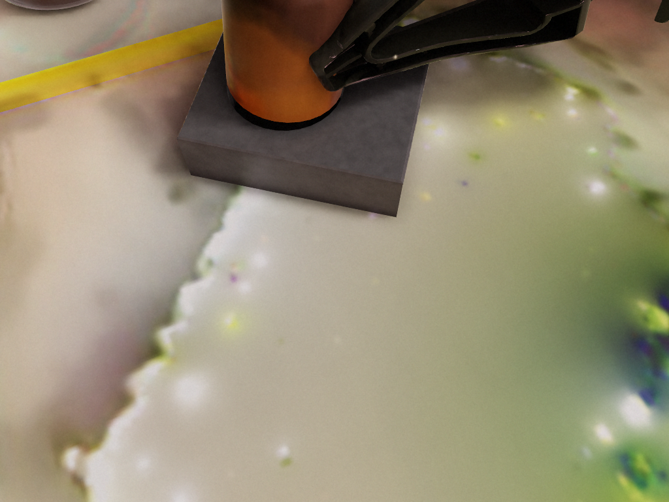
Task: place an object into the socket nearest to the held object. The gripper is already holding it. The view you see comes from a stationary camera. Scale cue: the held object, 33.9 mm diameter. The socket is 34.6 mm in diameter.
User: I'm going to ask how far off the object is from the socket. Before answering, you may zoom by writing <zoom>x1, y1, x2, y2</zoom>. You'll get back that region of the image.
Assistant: <zoom>170, 0, 370, 200</zoom>
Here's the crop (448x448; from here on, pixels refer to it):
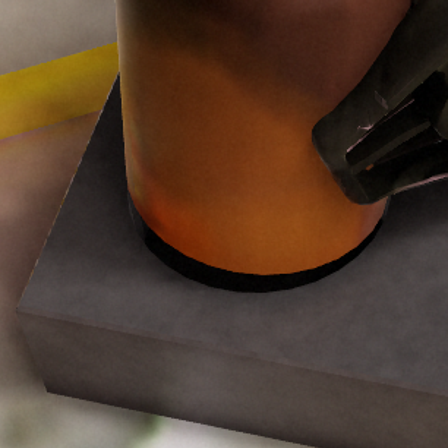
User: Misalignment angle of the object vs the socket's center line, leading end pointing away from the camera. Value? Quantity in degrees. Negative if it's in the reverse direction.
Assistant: -2
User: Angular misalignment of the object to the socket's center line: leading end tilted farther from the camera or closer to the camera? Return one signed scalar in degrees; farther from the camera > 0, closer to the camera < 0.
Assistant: -2
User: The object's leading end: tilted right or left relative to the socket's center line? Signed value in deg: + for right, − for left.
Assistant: -6
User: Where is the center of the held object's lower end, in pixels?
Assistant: (259, 173)
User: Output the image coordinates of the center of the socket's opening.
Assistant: (259, 186)
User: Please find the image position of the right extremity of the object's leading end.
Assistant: (388, 173)
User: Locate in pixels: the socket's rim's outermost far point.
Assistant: (249, 88)
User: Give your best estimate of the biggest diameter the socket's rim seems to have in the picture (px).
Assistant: 263
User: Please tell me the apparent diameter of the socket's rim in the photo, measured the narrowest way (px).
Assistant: 203
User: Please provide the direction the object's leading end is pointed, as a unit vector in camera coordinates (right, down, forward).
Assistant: [-0.11, 0.48, 0.87]
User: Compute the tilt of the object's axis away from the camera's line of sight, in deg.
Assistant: 45
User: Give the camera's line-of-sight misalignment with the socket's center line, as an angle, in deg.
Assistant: 42
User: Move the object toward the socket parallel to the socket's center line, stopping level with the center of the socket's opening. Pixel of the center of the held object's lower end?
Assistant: (260, 189)
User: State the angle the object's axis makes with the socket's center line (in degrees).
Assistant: 7
